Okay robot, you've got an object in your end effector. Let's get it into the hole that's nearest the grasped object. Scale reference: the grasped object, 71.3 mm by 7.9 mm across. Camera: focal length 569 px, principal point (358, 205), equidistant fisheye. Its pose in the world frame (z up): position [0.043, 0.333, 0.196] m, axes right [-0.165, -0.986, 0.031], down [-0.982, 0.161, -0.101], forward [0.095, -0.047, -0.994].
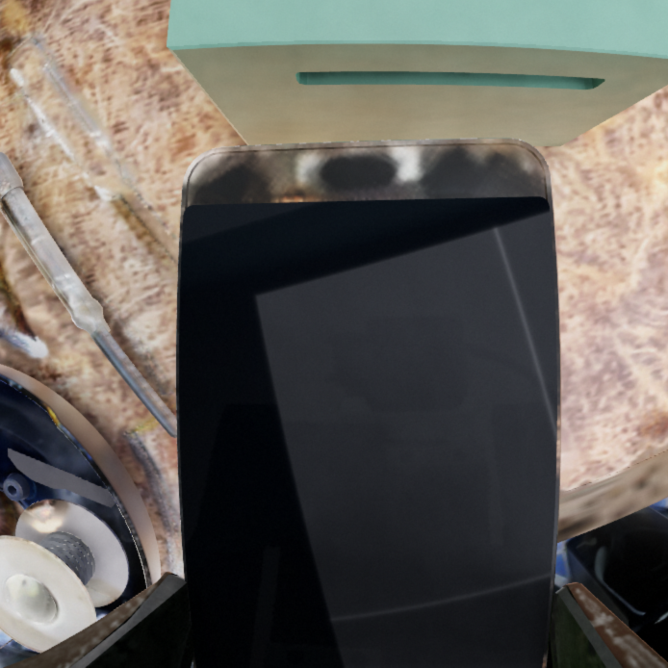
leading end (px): (363, 145)
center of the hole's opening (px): (455, 78)
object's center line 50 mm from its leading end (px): (365, 409)
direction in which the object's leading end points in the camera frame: [-0.01, -0.98, 0.21]
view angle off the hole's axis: 72°
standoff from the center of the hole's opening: 18.7 mm
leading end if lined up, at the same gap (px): (459, 158)
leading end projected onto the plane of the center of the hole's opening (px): (362, 54)
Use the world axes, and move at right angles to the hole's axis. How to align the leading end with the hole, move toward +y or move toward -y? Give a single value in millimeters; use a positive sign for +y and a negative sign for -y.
-21.7
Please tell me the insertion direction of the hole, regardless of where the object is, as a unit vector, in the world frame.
[0.99, -0.15, 0.00]
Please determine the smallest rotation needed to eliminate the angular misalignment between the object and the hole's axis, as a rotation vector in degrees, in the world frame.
[-1, -6, 0]
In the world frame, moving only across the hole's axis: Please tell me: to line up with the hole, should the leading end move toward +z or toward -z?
-z
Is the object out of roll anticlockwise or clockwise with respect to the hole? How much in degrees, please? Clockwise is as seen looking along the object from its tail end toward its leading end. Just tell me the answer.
anticlockwise, 6°
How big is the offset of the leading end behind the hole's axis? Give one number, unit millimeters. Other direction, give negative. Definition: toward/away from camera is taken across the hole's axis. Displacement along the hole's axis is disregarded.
-17.3
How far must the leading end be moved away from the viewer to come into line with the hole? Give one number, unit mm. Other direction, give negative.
17.3
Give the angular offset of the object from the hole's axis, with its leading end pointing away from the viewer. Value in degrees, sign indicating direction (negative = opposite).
7
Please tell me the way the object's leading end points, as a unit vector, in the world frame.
[0.98, -0.16, -0.11]
